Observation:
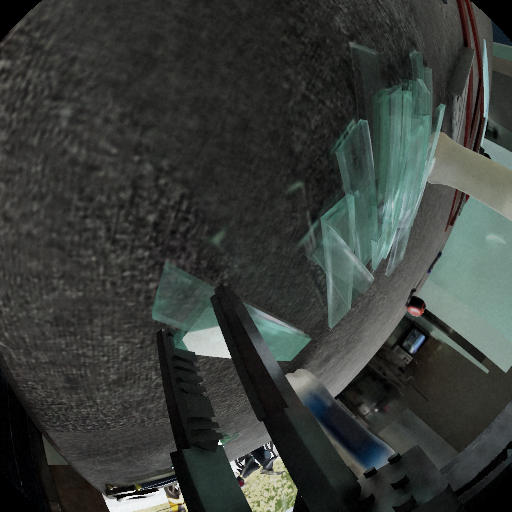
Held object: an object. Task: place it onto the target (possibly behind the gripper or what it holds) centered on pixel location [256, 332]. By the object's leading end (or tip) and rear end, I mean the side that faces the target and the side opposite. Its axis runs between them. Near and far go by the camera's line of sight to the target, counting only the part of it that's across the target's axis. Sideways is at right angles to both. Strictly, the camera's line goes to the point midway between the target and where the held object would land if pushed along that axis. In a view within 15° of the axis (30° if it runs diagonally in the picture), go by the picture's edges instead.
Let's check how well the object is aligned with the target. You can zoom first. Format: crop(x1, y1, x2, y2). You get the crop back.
crop(80, 170, 350, 440)
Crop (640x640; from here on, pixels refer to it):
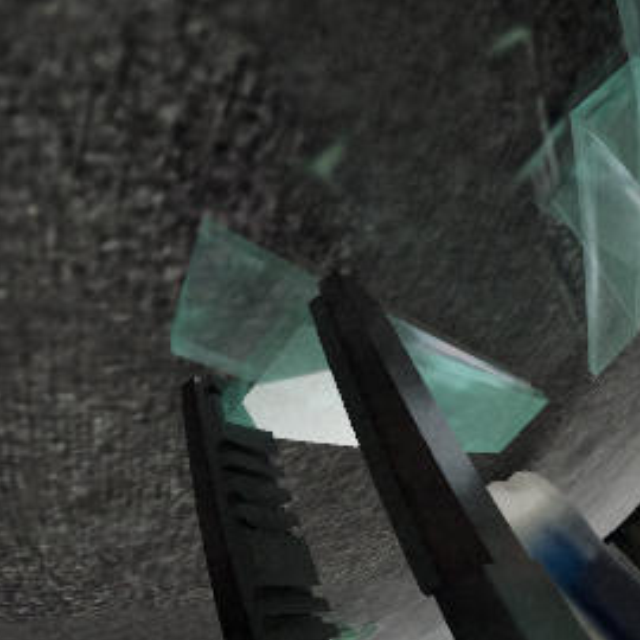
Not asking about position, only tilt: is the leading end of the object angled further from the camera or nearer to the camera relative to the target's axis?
nearer
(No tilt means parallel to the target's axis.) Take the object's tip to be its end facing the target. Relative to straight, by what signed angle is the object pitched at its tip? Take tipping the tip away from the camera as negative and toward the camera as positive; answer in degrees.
+3.8°
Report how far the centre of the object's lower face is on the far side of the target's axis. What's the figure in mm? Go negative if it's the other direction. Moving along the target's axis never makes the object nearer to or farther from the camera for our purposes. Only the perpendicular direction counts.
0.1
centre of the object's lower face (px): [434, 404]
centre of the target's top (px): [417, 385]
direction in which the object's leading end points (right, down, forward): [-0.58, -0.53, 0.62]
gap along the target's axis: 6.9 mm
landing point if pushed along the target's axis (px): [418, 384]
